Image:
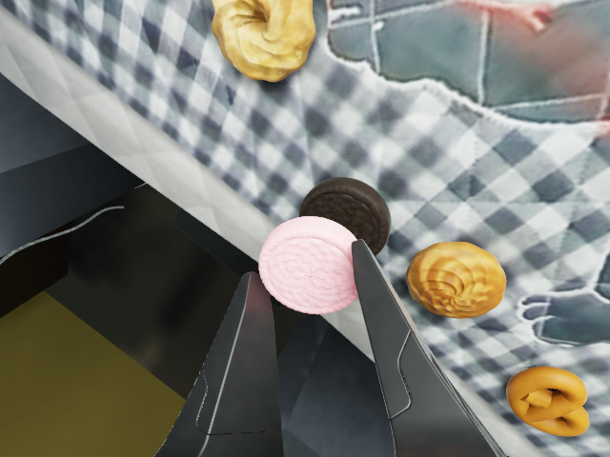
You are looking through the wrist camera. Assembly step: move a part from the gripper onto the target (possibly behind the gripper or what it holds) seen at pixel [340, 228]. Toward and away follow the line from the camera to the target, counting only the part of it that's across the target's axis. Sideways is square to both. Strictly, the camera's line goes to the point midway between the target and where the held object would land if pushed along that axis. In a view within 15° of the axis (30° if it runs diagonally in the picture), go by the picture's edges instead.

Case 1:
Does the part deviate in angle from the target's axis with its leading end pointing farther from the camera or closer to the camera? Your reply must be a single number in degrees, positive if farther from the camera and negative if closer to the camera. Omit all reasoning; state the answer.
7

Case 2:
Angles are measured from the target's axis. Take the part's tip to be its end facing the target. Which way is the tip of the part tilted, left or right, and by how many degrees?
Left, 9 degrees

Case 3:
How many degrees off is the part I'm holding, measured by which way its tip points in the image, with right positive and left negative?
-9°
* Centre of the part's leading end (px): (314, 260)
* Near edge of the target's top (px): (361, 192)
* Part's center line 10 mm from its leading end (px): (309, 276)
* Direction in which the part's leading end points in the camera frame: [0.18, -0.49, 0.85]
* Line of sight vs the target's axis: 36°
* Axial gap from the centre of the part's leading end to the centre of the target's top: 0.0253 m
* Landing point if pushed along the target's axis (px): (333, 227)
